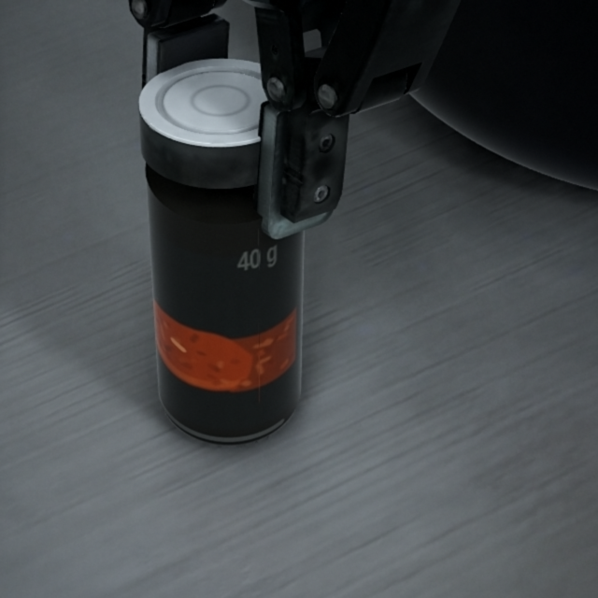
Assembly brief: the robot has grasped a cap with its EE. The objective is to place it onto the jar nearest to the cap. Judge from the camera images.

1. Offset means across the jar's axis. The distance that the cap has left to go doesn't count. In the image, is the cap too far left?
Yes

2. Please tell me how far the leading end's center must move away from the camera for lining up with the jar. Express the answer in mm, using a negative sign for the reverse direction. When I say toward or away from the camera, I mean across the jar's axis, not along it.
-4

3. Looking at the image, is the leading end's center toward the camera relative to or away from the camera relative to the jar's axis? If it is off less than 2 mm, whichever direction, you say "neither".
Away

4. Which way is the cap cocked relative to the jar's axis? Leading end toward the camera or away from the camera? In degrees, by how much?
Toward, 10.2 deg

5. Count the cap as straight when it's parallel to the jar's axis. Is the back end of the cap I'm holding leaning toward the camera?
No.

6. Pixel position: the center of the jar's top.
(225, 166)

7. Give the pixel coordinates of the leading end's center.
(221, 143)

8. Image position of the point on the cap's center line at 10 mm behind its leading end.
(220, 109)

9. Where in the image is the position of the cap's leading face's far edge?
(220, 101)

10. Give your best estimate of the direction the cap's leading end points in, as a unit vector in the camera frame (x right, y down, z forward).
[-0.01, 0.80, 0.60]

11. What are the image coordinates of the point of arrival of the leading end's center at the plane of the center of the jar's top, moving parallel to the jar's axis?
(221, 154)

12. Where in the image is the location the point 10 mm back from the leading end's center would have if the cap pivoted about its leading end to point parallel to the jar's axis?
(220, 114)
